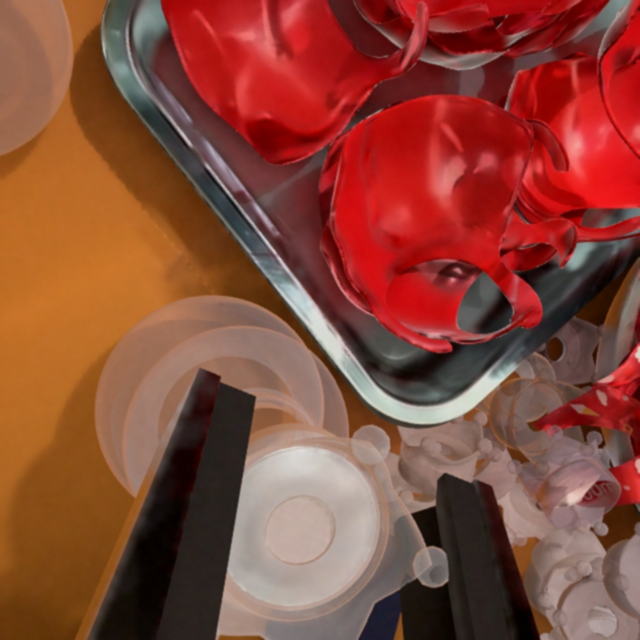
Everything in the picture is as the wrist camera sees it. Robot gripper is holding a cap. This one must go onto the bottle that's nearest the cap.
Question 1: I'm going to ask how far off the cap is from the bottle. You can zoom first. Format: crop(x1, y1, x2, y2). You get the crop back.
crop(110, 350, 400, 640)
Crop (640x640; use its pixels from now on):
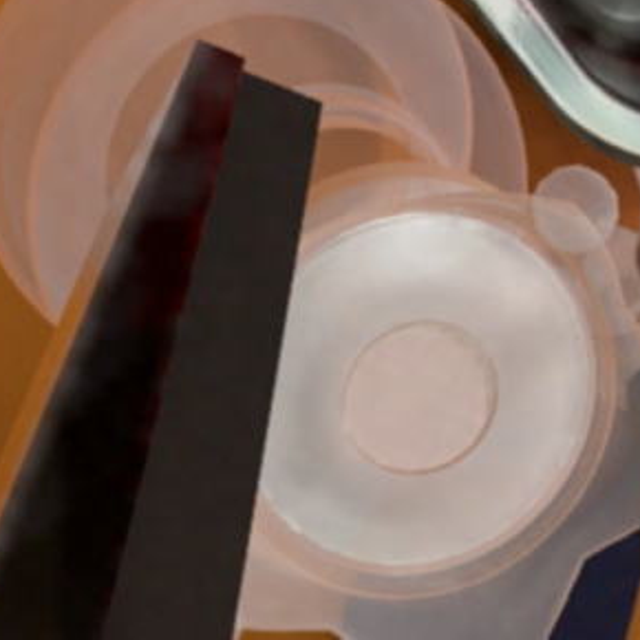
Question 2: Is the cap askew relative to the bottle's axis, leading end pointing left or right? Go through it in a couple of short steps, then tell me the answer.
Leading end at (395, 341)
30 mm back along its center line: (455, 473)
If it were straight, that would be at (485, 453)
The difference has a component of 30.1 px left
At about 11.49 px/mm, that's 30.1 / 11.49 = 2.6 mm
Its tail end leans asin(2.6 / 30) = 5° that way, so its leading end points right
Final answer: right
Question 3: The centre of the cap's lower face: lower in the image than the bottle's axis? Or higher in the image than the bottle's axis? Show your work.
Leading end at (395, 341), bottle at (336, 255)
Gap along the axis ≈ 28.6 mm
Pushed straight on, it lands at (338, 270)
Its miss has a component of 15.4 px down in the image
Scale that way ≈ 7.87 px/mm
Offset = 15.4 / 7.87 = 2.0 mm
Final answer: lower
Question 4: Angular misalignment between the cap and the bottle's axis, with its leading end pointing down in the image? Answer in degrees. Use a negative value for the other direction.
-3
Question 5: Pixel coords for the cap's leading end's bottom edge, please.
(394, 518)
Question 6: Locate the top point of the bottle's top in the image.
(336, 110)
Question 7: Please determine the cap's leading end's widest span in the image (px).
373
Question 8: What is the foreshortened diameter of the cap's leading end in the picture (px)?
343
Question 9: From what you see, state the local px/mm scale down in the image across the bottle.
7.9
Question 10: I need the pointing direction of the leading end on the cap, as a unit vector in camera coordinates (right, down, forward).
[-0.22, -0.06, 0.97]
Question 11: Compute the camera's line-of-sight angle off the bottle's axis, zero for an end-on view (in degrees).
19
